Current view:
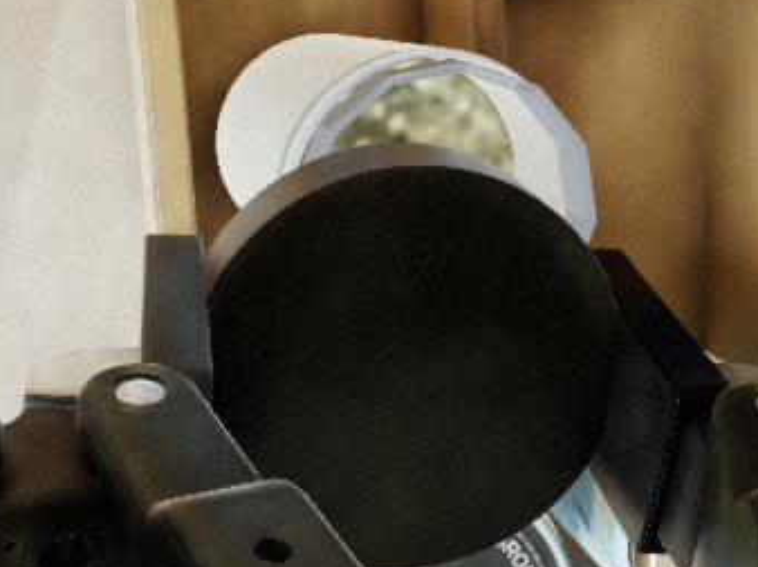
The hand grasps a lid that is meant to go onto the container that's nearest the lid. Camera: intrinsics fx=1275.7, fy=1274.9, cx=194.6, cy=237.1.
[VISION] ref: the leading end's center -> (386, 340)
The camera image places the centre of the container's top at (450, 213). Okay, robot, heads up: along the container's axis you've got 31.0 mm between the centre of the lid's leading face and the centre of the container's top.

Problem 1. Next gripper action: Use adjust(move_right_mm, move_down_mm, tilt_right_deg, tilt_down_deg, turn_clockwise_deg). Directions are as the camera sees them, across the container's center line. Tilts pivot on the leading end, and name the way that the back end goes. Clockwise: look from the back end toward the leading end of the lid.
adjust(16.7, -10.8, 2, -6, 0)

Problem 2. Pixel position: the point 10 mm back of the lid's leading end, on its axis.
(402, 372)

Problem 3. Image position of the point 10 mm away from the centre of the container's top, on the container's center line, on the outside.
(470, 224)

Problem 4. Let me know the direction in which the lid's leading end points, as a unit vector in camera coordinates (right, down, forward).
[-0.05, -0.29, 0.96]

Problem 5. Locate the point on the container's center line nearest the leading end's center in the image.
(521, 253)

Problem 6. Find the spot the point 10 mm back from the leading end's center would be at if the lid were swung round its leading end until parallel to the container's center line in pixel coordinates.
(406, 362)

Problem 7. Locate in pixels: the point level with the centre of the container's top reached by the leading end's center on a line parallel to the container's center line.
(337, 286)
